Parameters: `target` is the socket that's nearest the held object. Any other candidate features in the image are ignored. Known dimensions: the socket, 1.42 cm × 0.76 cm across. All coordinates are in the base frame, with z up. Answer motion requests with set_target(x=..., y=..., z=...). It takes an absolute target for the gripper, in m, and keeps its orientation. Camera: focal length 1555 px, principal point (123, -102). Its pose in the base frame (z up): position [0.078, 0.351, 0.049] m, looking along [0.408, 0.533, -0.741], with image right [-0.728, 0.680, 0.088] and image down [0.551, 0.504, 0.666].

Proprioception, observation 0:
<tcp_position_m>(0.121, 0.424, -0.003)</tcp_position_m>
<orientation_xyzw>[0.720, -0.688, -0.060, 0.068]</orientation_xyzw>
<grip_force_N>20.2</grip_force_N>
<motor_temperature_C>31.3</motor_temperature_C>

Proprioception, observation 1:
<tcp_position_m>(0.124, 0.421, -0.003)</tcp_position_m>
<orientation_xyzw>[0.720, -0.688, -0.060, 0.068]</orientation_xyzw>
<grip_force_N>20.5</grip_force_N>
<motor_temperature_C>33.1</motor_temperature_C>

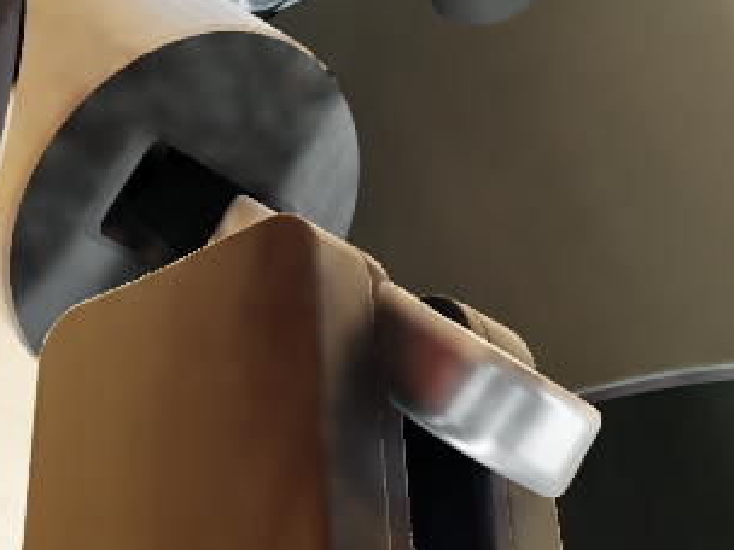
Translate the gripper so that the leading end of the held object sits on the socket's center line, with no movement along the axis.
set_target(x=0.126, y=0.425, z=-0.002)
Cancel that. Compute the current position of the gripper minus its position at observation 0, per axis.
(0.003, -0.003, 0.000)
